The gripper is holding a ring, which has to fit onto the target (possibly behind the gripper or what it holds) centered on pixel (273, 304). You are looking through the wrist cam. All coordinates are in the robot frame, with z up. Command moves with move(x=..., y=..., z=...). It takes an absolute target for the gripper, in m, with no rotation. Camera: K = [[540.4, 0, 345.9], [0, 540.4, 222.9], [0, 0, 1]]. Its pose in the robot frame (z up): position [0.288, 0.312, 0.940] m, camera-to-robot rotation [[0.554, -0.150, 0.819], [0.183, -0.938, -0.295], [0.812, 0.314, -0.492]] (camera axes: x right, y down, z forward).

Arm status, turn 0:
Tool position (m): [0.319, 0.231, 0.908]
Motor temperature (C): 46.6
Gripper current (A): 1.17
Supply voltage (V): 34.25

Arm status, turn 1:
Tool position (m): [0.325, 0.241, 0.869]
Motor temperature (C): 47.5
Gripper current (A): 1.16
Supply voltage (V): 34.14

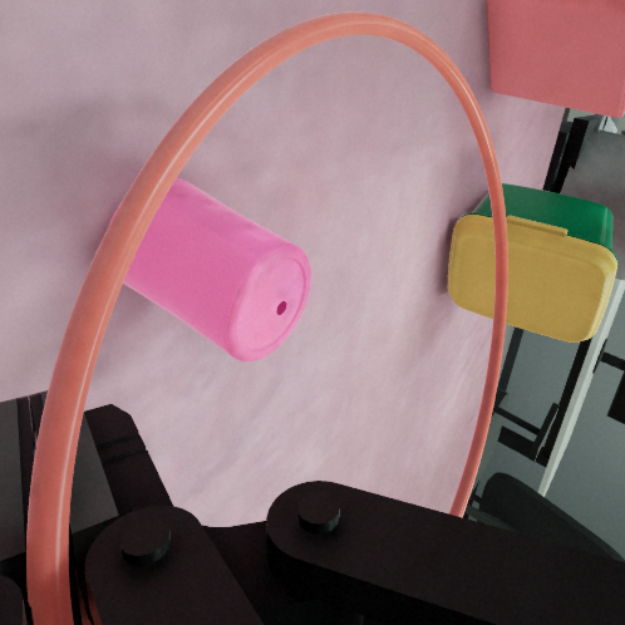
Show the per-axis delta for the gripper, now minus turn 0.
[0.006, 0.010, -0.039]
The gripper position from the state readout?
[0.325, 0.241, 0.869]
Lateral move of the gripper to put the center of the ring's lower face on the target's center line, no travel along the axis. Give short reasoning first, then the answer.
Now at [0.325, 0.241, 0.869]
Move by [-0.009, 0.008, 0.000]
x: 0.325 - 0.009 = 0.316
y: 0.241 + 0.008 = 0.249
z: 0.869 + 0.000 = 0.869
=> move(x=0.316, y=0.249, z=0.869)
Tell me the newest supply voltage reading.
34.14 V
